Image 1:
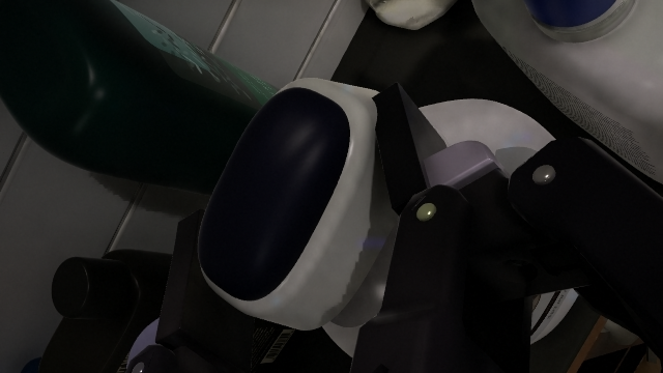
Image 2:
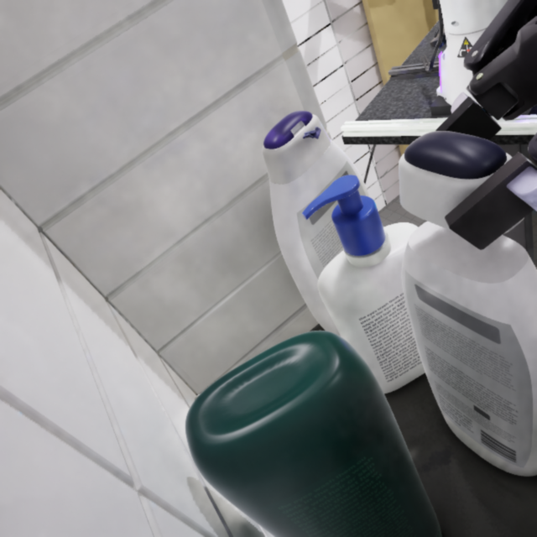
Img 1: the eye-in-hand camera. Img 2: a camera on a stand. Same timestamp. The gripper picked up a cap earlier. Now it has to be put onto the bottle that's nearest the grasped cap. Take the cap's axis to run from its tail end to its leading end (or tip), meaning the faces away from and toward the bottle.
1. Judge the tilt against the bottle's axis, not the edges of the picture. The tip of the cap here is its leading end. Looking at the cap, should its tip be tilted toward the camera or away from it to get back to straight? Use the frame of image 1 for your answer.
toward
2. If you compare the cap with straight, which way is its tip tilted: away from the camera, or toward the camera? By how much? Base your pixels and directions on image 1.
Away from the camera, 2 degrees
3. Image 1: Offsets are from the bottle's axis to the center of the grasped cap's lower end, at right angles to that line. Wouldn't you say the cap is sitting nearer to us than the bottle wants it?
Yes
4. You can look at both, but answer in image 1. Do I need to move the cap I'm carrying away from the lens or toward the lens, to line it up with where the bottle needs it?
I need to move it away from the lens.
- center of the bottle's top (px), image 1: (372, 220)
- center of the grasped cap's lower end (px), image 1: (331, 208)
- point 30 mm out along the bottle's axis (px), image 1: (316, 204)
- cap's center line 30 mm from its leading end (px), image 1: (262, 191)
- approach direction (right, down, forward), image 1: [0.49, 0.17, 0.86]
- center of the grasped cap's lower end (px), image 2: (458, 204)
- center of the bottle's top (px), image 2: (463, 247)
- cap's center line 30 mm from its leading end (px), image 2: (451, 148)
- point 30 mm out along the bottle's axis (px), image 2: (455, 201)
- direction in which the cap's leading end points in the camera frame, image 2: [0.35, 0.71, 0.61]
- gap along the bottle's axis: 26.4 mm
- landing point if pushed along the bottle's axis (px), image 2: (465, 244)
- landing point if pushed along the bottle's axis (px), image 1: (378, 222)
